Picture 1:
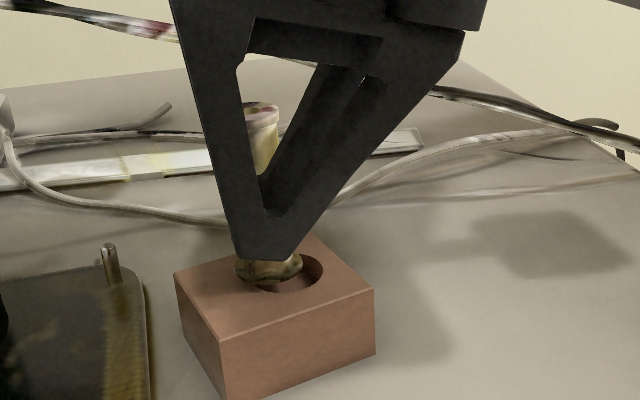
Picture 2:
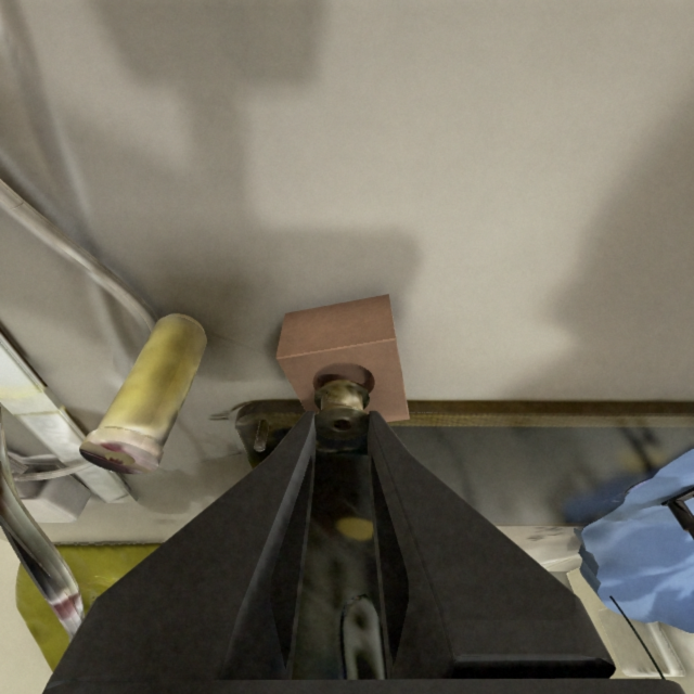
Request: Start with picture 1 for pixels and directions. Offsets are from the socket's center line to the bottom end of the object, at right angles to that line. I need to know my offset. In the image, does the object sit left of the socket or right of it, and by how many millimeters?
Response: Left of it, 5.0 mm

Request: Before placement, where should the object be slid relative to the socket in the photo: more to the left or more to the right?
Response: It should be slid more to the right.

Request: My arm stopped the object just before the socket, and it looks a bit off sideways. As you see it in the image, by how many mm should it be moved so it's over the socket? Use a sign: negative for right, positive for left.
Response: -5.0 mm
